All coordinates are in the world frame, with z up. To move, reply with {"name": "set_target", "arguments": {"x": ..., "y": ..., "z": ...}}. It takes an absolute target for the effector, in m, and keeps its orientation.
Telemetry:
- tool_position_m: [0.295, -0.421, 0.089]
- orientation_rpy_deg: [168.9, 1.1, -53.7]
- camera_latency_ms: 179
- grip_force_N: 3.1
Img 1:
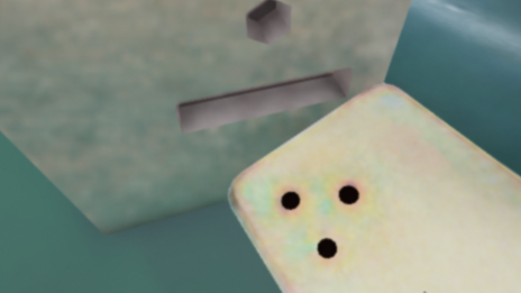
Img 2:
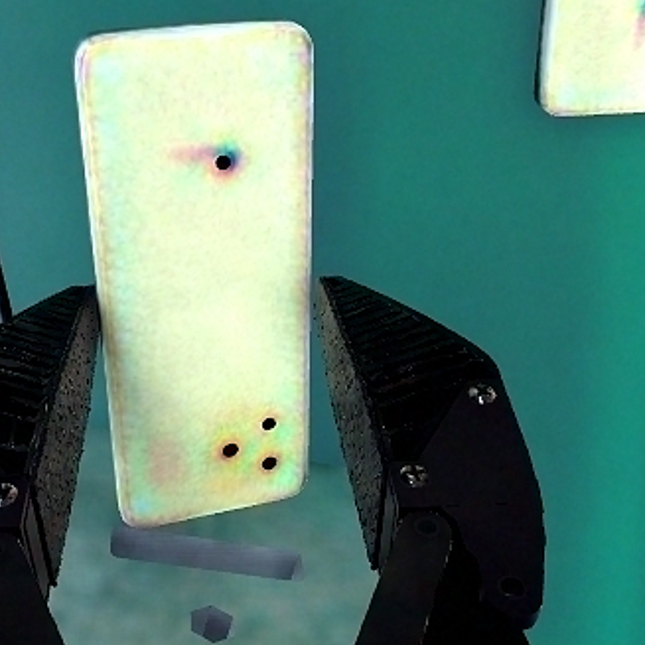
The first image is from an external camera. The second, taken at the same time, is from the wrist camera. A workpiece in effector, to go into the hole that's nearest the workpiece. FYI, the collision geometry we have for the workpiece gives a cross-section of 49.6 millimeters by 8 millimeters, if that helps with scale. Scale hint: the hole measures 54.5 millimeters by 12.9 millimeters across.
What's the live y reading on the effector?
-0.421 m
